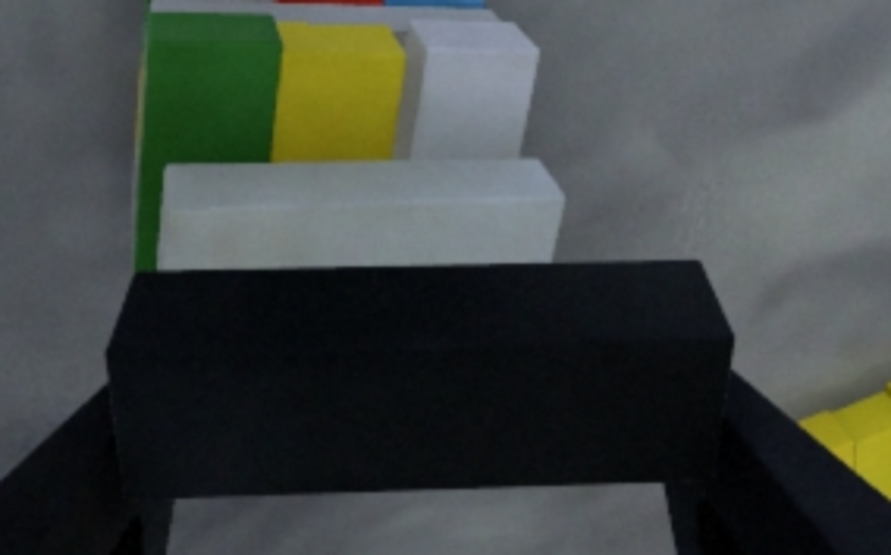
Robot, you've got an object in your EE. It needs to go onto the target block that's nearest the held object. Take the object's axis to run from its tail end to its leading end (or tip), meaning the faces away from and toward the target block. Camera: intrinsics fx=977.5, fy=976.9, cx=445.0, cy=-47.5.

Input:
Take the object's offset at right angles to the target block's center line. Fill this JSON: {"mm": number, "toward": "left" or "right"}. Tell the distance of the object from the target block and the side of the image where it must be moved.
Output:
{"mm": 1.1, "toward": "right"}
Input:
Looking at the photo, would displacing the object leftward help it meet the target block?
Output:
No
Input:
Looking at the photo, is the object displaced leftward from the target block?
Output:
Yes
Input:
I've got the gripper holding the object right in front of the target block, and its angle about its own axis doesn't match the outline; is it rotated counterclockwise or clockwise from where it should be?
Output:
It's rotated 8° counterclockwise from where it should be.
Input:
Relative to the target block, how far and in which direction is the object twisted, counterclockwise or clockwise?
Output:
It's twisted 8° counterclockwise.
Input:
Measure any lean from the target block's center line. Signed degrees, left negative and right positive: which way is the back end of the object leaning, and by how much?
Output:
-14°
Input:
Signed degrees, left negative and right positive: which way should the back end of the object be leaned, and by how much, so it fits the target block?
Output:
+14°
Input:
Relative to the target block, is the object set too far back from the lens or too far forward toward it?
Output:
Too far back from the lens, 2.0 mm.
